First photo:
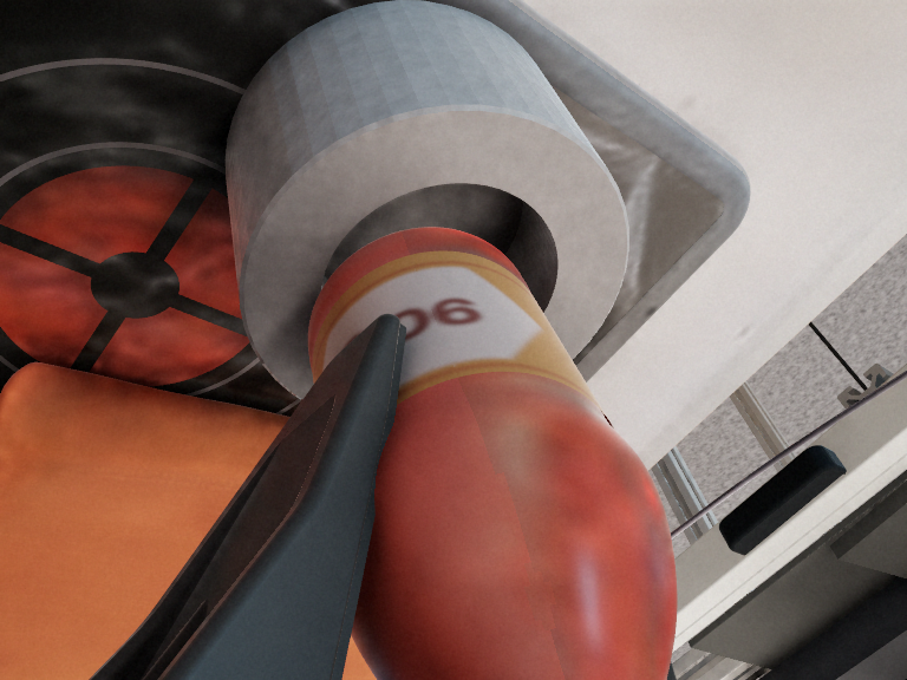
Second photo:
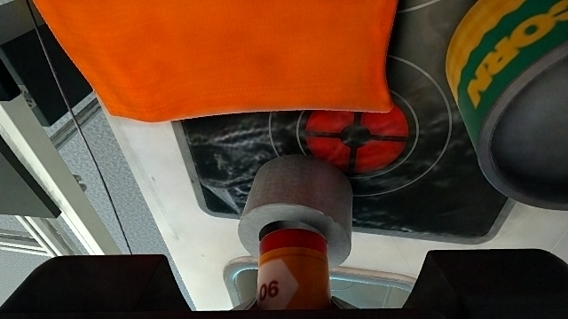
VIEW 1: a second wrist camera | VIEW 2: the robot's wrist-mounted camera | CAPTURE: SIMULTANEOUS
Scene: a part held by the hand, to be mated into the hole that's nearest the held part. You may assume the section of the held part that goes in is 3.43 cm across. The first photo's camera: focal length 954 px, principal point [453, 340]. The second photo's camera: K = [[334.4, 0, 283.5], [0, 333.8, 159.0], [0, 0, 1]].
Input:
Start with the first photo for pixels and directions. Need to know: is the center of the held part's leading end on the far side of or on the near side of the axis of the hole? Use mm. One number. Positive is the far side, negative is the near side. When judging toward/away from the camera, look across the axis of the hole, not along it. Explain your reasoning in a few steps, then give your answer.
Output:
The first photo: leading end at [421, 327], hole at [442, 288]
The second photo: leading end at [293, 242], hole at [292, 242]
Let g be the gap along the axis, d the offset away from the first photo's camera, and s the offset to the right in the first photo
s ≈ -5.0 mm
In the first photo it looks 4.4 mm out along the axis: 0.64 g + 0.77 d + 0.02 s = 4.4
In the second photo it looks -0.2 mm out along the axis: 0.83 g - 0.28 d + 0.49 s = -0.2
Solving: g = 3.7 mm, d = 2.8 mm
Answer: 2.8

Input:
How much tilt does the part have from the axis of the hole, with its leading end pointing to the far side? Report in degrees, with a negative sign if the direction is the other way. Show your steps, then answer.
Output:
Leading end at [421, 327]
50 mm back along its center line: [498, 543]
If it were straight, that would be at [512, 607]
The difference has a component of 55.7 px to the near side
At about 5.09 px/mm, that's 55.7 / 5.09 = 10.9 mm
Its back end leans asin(10.9 / 50) = 13° that way, so its leading end points to the far side
Answer: 13

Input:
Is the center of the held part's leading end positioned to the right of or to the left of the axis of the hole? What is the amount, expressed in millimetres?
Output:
left, 5.0 mm
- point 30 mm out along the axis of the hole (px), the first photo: [494, 428]
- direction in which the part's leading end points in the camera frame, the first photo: [-0.19, -0.47, 0.86]
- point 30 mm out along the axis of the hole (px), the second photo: [282, 296]
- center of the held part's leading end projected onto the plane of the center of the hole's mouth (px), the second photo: [294, 236]
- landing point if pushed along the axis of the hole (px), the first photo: [416, 312]
